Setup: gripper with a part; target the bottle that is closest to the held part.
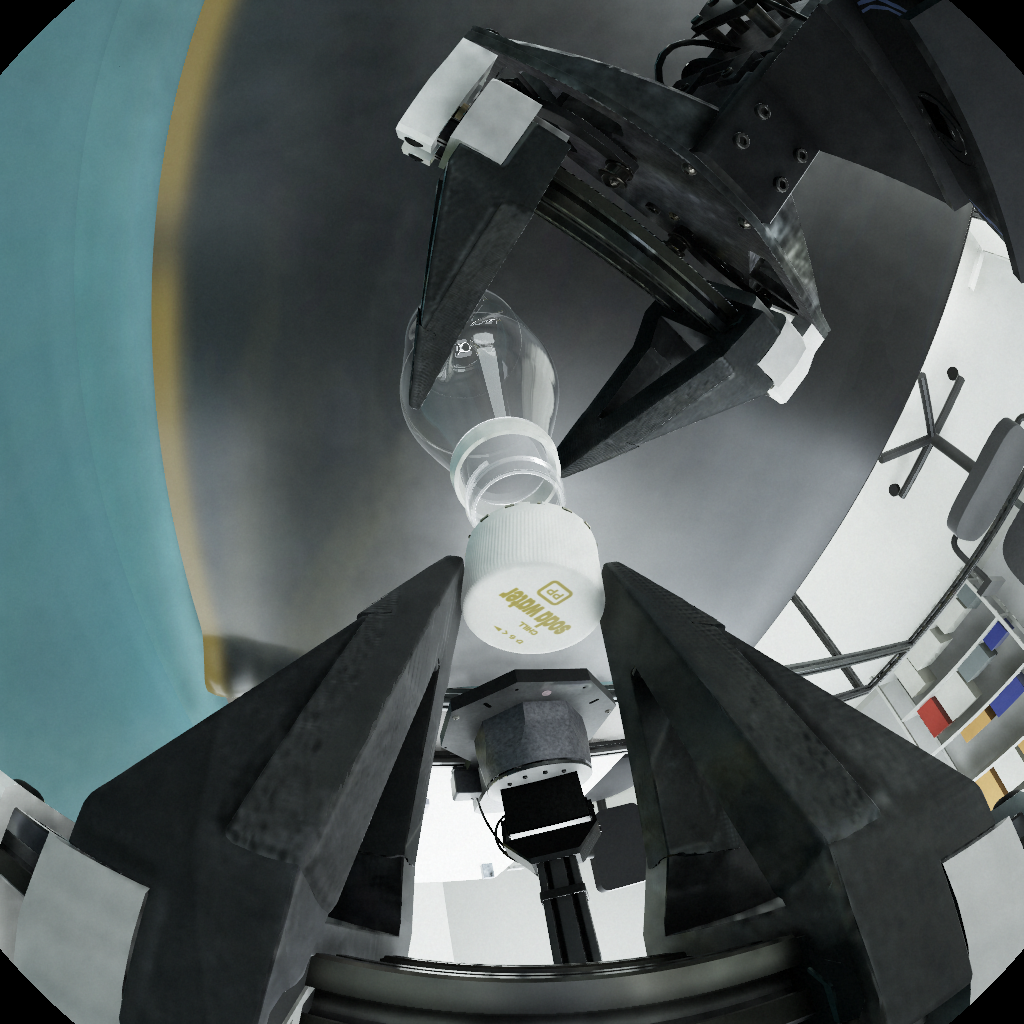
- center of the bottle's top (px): [518, 511]
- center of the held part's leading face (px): [531, 554]
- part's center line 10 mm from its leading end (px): [532, 585]
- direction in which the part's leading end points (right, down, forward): [0.01, -0.60, 0.80]
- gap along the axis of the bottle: 14.1 mm
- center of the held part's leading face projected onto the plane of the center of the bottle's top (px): [520, 518]

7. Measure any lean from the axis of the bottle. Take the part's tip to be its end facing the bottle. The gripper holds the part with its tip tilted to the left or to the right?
The tip is tilted to the right.

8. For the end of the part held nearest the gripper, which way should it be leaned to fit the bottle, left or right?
right

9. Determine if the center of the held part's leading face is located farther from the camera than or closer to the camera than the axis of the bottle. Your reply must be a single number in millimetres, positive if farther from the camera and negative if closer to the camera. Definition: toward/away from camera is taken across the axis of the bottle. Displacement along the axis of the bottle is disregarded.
2.4

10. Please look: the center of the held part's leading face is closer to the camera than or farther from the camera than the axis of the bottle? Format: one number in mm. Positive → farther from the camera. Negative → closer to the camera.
2.4
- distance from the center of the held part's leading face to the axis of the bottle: 2.4 mm
